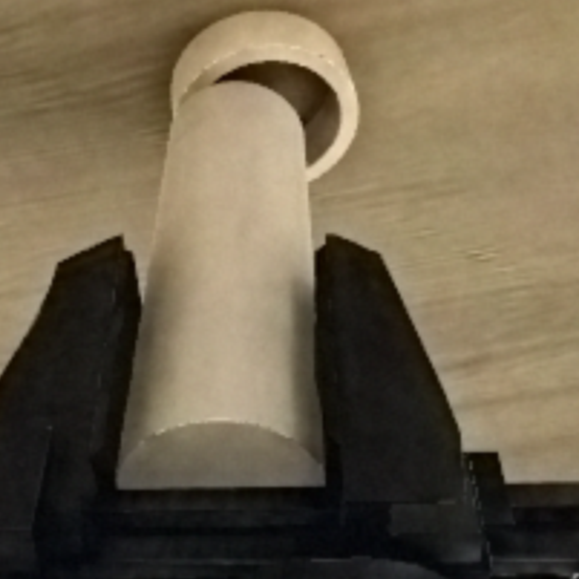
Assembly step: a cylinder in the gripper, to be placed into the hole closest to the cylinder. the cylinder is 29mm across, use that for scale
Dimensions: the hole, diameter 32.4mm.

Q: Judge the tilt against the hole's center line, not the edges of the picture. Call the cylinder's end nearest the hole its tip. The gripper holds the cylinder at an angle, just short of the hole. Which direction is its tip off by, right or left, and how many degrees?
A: Right, 6 degrees

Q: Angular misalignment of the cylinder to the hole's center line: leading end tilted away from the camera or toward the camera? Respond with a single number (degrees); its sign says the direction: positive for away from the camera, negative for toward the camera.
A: 7

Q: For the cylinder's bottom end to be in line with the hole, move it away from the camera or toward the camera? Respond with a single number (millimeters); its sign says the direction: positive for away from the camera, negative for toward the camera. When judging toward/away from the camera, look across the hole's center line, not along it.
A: -0.5
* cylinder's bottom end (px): (236, 139)
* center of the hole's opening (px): (266, 123)
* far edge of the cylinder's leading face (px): (245, 194)
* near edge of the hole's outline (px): (256, 62)
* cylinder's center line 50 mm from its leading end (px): (230, 294)
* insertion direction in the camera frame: [-0.09, -0.59, 0.81]
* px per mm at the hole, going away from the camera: 3.6
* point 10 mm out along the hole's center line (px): (272, 152)
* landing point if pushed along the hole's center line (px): (235, 131)
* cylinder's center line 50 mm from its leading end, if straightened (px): (263, 317)
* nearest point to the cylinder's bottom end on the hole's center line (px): (268, 132)
